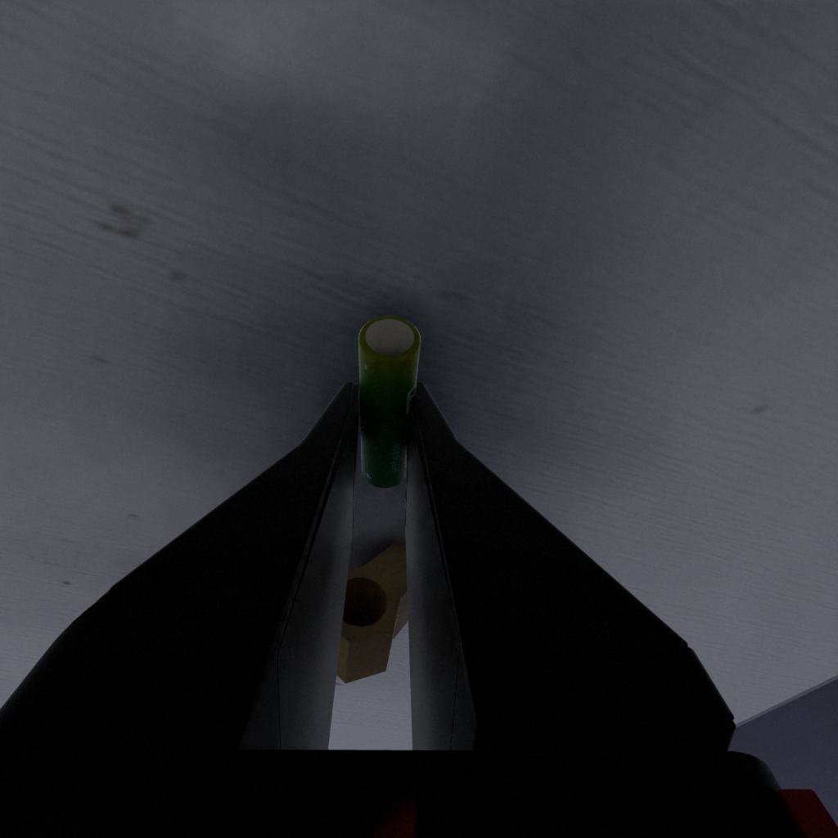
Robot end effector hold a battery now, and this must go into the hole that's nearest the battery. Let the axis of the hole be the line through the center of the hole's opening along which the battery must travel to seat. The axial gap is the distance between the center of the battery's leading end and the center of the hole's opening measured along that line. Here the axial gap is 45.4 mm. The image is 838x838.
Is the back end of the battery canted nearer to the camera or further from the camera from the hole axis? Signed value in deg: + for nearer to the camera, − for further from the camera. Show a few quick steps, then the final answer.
If it were straight, the battery would be seen about 42° from end-on
It's seen about 30° from end-on
Its back end leans 42 - 30 = 12° nearer to the camera, so its leading end points further from the camera
Answer: 12
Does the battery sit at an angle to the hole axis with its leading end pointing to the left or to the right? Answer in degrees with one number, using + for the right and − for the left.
3
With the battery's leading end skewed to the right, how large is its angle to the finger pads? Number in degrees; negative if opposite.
0
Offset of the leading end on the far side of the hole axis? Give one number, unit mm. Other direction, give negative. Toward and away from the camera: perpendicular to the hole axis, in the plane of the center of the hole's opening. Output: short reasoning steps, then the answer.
Leading end at (384, 471), hole at (360, 601)
Gap along the axis ≈ 45.4 mm
Pushed straight in, it lands at (370, 580)
Its miss has a component of 22.0 px further from the camera
Scale that way ≈ 3.3 px/mm
Offset = 22.0 / 3.3 = 6.7 mm
Answer: 6.7
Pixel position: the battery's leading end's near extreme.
(382, 491)
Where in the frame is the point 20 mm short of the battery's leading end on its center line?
(386, 421)
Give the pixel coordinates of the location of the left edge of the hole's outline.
(333, 598)
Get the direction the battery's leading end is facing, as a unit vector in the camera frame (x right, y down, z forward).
[-0.07, 0.57, 0.82]
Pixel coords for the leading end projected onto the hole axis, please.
(372, 493)
